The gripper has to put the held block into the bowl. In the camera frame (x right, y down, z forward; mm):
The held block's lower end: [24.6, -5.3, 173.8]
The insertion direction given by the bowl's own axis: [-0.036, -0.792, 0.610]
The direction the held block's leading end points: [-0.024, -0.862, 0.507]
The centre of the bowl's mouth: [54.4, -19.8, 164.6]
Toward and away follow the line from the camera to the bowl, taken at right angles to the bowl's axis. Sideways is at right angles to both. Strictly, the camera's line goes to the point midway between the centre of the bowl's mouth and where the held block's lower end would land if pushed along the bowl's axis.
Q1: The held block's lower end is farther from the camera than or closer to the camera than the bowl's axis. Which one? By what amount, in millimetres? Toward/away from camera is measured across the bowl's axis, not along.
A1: 5.4 mm farther
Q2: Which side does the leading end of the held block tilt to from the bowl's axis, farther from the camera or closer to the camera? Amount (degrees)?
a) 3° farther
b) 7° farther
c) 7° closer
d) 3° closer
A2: c
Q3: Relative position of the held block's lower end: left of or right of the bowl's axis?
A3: Left
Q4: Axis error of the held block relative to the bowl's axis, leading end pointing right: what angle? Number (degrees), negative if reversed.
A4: +3
